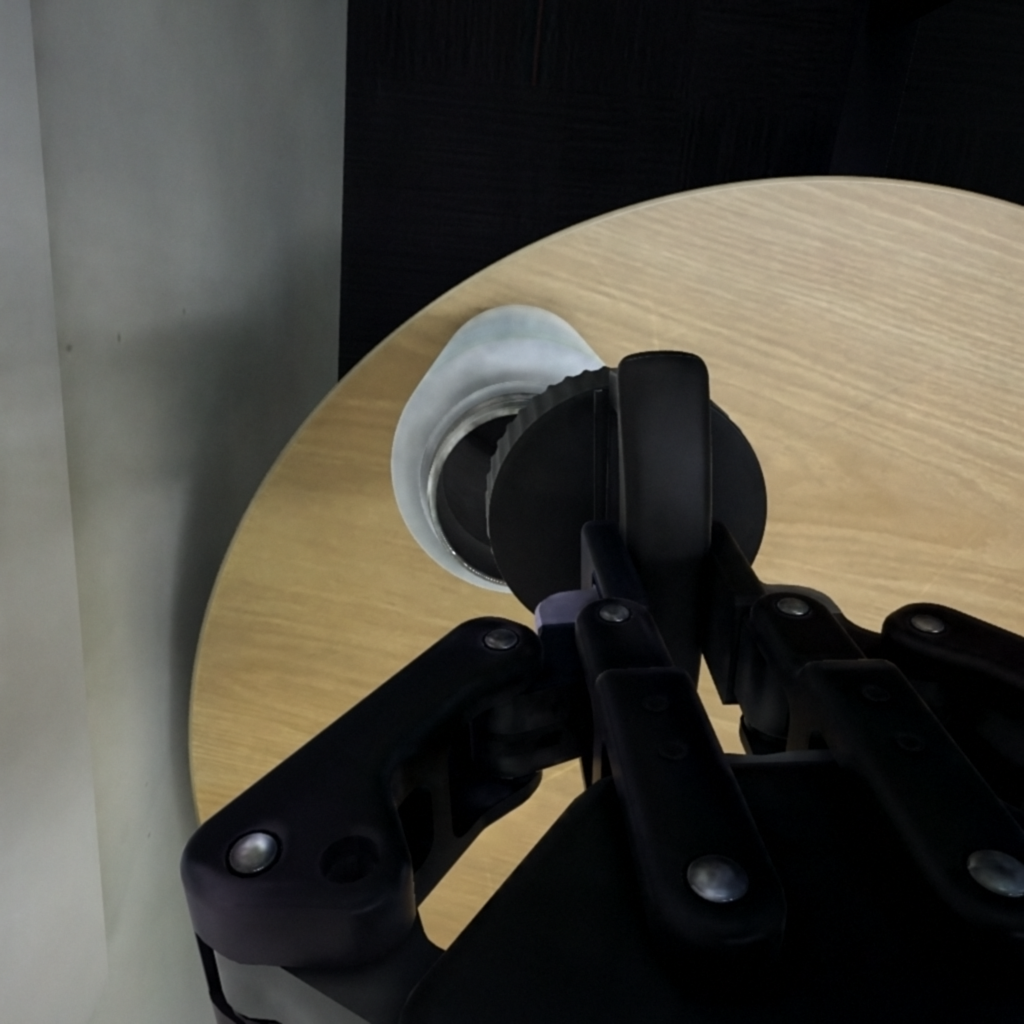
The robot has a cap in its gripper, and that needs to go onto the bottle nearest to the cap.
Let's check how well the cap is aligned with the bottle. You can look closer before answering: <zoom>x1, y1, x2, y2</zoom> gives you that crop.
<zoom>394, 160, 1024, 790</zoom>
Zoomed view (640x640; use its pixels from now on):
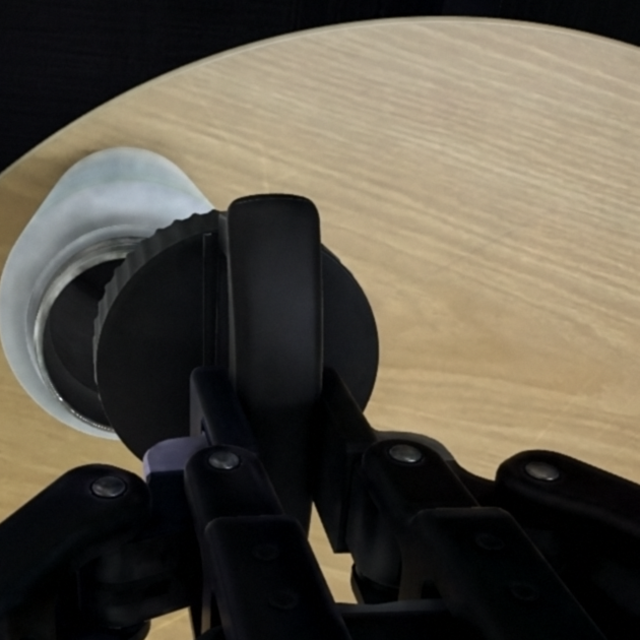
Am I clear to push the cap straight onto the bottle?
Not yet. Swing the cap's rear end 4° closer to the camera, pivoting on its leading end. Shift the cap 26 mm left and 5 mm farther from the camera. Then push it straight on.
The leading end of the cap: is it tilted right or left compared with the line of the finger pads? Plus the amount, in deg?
1° left
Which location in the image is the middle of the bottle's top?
[130, 347]
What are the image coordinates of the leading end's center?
[224, 338]
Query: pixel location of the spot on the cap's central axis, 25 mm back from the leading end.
[241, 374]
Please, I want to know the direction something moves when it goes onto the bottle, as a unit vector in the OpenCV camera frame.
[0.00, -0.30, 0.95]
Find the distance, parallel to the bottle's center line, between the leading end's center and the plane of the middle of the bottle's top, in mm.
29 mm
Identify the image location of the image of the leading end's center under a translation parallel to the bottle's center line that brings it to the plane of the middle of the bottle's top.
[213, 311]
